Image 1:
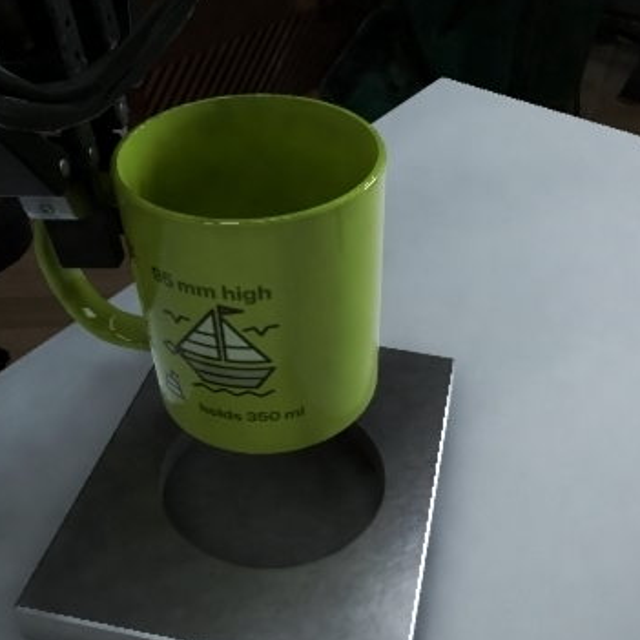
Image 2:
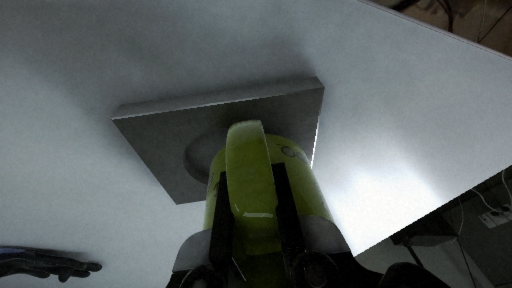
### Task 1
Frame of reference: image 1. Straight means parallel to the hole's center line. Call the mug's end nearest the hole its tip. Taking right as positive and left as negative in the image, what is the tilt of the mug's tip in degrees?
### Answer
3°
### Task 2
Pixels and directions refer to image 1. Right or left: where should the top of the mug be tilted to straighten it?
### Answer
right
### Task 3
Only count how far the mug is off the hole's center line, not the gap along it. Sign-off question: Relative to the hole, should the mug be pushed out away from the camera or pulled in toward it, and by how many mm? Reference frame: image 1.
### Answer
In toward the camera, 29.5 mm
